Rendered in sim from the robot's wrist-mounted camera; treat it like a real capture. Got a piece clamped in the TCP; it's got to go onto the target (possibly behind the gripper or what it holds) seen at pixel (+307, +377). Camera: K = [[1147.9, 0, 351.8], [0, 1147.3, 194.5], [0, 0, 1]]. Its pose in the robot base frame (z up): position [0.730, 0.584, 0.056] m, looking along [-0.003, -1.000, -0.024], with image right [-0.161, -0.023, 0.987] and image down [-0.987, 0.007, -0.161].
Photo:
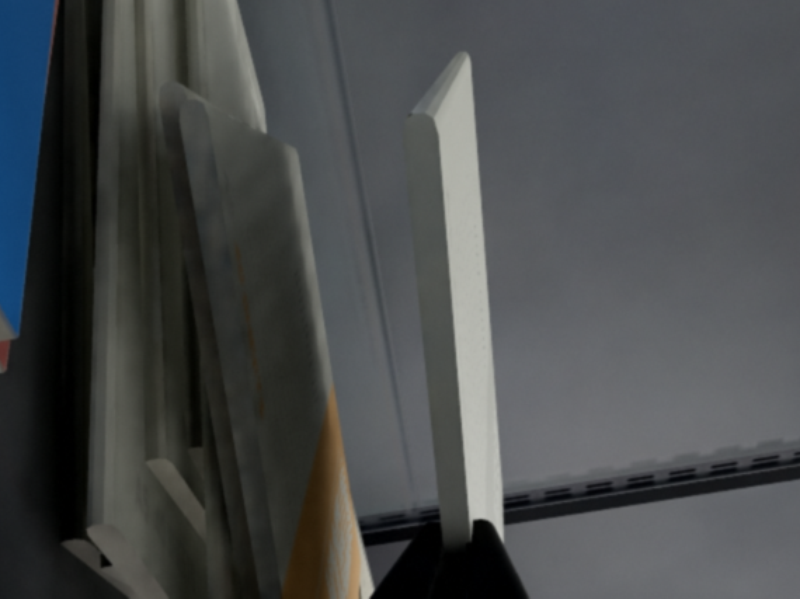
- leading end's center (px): [467, 385]
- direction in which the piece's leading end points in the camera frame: [-0.99, 0.09, 0.14]
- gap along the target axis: 36.7 mm
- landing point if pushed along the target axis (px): [302, 411]

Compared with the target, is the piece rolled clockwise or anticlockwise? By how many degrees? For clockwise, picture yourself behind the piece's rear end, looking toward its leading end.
8 degrees anticlockwise

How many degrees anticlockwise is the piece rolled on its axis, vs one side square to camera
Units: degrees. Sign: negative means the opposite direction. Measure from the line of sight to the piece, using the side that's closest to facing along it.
19

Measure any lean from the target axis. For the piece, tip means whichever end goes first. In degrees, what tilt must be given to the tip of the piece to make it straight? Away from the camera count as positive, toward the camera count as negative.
-6°

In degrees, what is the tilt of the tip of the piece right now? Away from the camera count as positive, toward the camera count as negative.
+6°

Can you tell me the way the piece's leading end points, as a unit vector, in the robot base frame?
[0.07, -0.11, -0.99]

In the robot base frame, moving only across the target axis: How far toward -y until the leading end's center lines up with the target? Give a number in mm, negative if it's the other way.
25.0

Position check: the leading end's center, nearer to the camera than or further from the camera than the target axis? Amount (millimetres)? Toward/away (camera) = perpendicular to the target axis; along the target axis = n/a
Can't tell exactly from this view: probably between 30.0 mm nearer and 13.0 mm nearer. A closer look or another angle would help.

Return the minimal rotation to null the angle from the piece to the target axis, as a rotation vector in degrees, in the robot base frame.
[6, 4, 0]

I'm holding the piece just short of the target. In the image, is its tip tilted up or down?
Up

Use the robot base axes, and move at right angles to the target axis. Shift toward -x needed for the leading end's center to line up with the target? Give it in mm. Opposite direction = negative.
-3.3
